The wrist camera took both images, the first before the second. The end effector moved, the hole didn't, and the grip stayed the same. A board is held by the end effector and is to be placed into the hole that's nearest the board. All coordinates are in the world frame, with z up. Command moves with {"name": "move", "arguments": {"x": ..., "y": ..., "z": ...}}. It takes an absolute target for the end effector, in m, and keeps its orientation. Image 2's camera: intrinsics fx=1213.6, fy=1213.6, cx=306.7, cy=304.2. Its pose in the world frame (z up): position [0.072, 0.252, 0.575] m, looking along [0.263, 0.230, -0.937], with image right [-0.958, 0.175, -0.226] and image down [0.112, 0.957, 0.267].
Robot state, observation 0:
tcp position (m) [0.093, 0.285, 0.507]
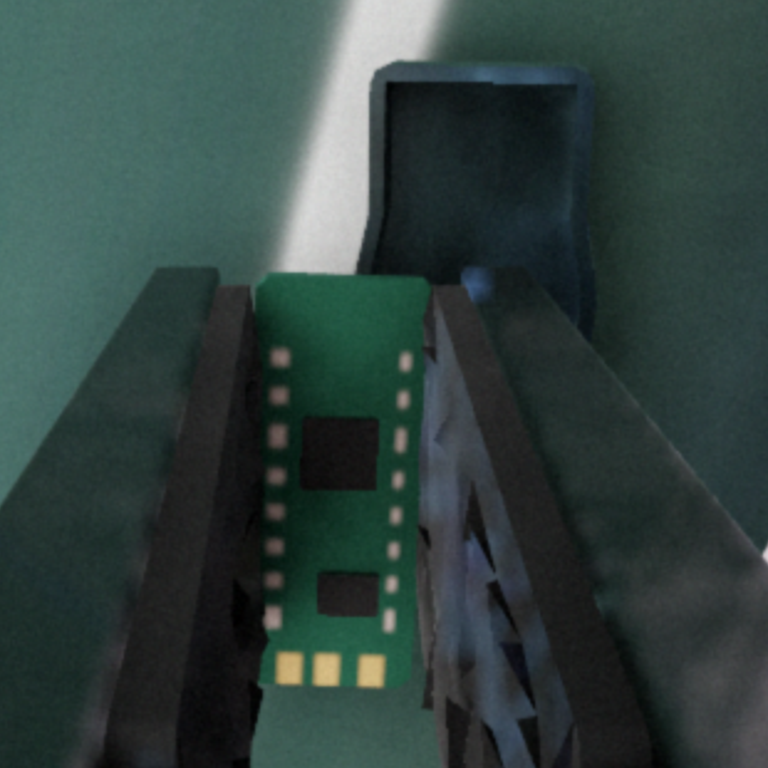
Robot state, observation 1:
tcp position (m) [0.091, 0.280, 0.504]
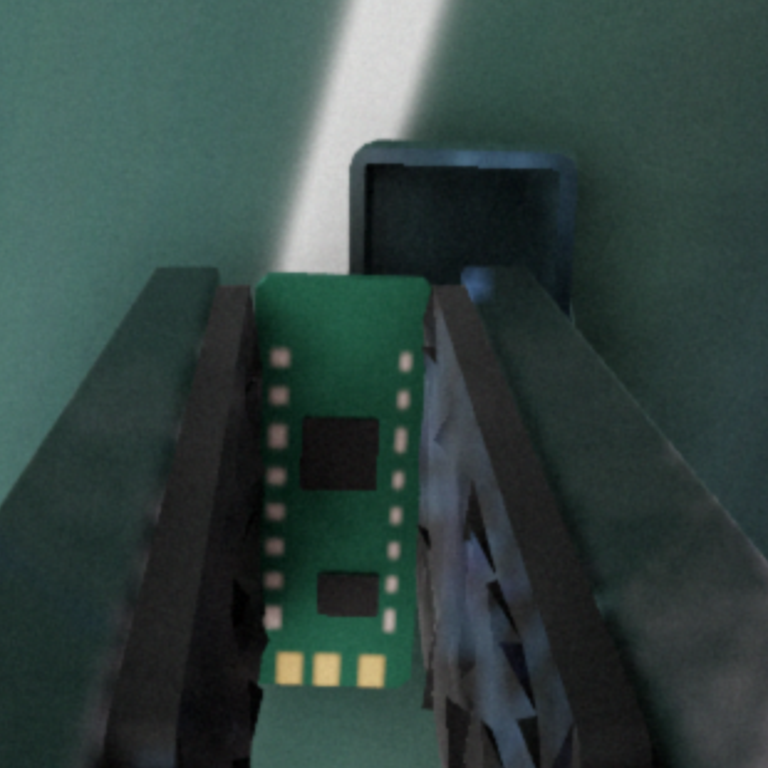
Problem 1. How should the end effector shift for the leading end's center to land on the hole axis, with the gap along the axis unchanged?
{"name": "move", "arguments": {"x": 0.084, "y": 0.277, "z": 0.504}}

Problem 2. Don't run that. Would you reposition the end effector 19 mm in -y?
{"name": "move", "arguments": {"x": 0.091, "y": 0.261, "z": 0.504}}
